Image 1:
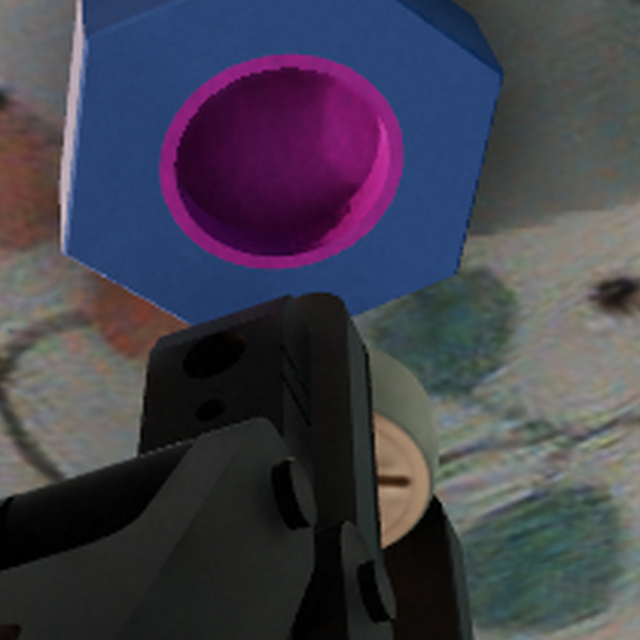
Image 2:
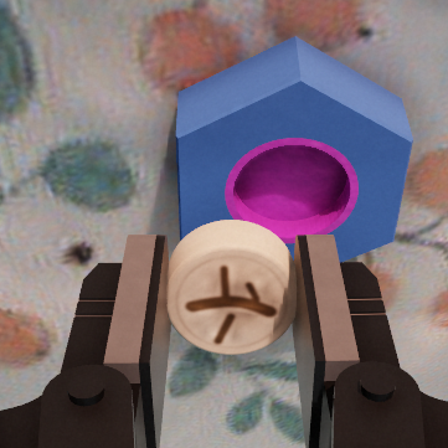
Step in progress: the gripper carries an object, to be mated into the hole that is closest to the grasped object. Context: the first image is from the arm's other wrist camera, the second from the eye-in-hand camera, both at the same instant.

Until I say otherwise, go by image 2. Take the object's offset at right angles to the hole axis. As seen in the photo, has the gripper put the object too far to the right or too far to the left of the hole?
It has put it too far to the left.
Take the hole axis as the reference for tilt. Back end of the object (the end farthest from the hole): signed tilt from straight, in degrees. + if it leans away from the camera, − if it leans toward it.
-12°
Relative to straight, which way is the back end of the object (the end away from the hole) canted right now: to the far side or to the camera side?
Camera side
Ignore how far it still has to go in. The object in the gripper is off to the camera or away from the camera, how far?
To the camera, 6.2 mm.
